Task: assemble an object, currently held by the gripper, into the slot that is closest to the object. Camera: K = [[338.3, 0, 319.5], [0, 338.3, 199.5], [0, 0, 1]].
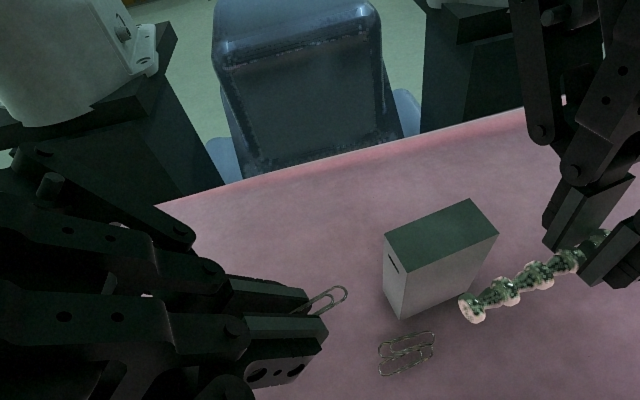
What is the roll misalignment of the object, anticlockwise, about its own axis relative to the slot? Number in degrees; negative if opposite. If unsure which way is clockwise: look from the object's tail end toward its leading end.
15
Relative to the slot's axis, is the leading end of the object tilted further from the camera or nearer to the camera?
Further
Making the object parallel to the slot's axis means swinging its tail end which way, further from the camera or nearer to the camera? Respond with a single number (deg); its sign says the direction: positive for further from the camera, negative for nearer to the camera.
7
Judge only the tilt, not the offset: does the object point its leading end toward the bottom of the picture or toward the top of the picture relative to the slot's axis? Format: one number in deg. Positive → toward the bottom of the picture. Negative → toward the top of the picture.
-6
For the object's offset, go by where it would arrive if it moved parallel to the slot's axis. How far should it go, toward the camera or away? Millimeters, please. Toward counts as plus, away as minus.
-6.2 mm
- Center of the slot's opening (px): (393,263)
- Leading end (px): (346,289)
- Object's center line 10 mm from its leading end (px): (323,302)
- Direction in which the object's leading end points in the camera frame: [0.87, -0.43, 0.26]
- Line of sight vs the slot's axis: 77 degrees
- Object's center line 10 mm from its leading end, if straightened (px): (322,299)
